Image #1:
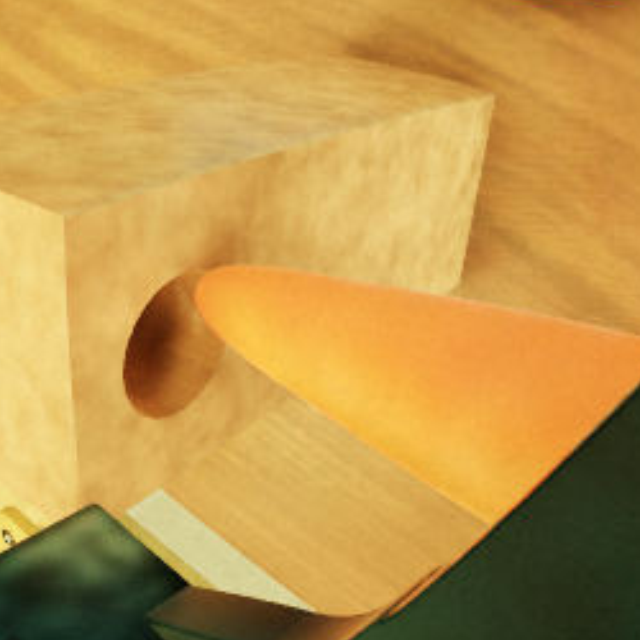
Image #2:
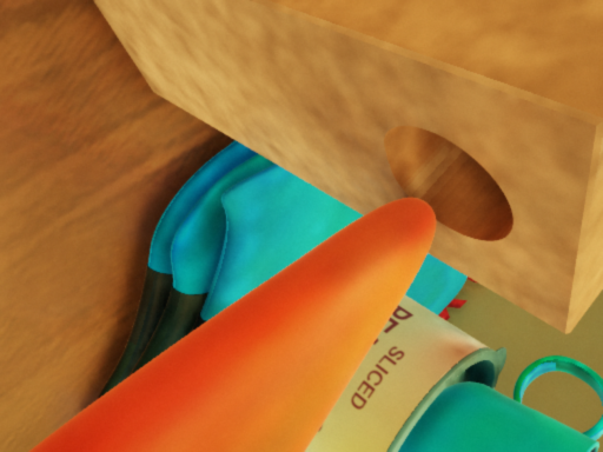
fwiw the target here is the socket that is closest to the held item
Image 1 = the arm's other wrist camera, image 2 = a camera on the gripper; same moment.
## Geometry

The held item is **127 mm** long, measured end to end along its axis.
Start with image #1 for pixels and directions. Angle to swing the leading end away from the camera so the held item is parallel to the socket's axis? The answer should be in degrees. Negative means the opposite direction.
2.9
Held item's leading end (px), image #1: (201, 287)
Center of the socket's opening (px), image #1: (180, 346)
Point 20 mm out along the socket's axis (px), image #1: (316, 410)
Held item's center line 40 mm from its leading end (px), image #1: (515, 416)
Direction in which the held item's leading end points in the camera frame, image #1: [-0.88, -0.36, 0.31]
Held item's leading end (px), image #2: (427, 205)
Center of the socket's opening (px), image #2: (443, 185)
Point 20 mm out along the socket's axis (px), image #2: (336, 306)
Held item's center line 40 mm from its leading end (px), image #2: (205, 429)
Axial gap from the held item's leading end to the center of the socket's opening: 0.0 mm
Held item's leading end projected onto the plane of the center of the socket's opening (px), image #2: (427, 205)
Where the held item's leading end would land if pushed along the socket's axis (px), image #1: (200, 287)
